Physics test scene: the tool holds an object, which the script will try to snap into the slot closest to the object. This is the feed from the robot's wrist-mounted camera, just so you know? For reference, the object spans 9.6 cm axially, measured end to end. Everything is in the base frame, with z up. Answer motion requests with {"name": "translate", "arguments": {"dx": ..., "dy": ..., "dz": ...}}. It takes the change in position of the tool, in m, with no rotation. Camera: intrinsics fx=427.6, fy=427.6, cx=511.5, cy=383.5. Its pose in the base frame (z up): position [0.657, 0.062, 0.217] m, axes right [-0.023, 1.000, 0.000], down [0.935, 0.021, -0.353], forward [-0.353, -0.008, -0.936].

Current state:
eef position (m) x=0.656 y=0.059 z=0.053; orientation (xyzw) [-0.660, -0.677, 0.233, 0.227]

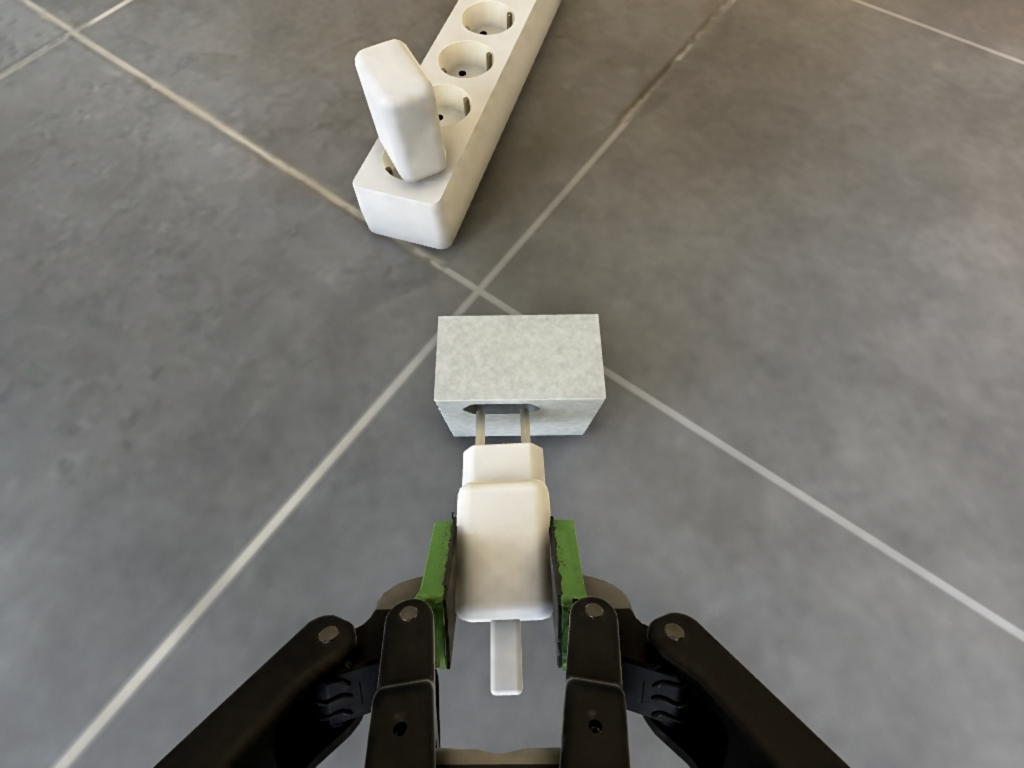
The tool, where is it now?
x=0.656 y=0.059 z=0.053
